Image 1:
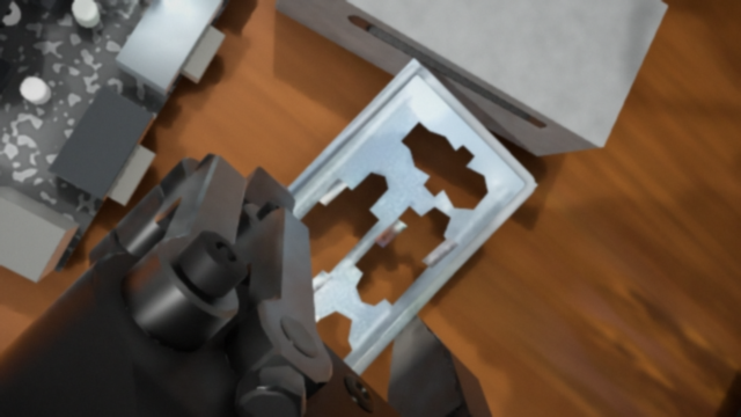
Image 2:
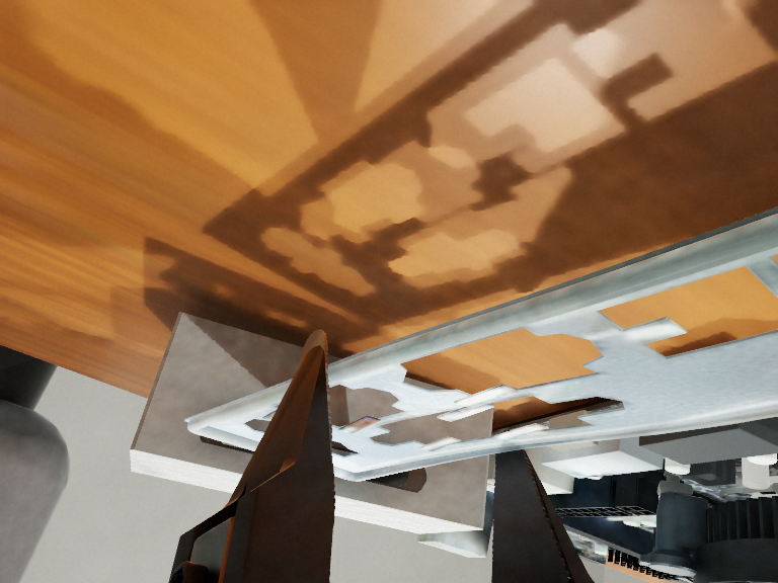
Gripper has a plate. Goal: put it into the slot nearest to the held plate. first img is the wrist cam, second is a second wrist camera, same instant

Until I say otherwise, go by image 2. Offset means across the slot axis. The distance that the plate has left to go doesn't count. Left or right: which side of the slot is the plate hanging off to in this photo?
left

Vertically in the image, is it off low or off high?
Low

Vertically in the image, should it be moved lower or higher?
Higher

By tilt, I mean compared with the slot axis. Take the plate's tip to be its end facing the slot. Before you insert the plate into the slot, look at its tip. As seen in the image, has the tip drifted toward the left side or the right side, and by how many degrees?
The left side, 18 degrees
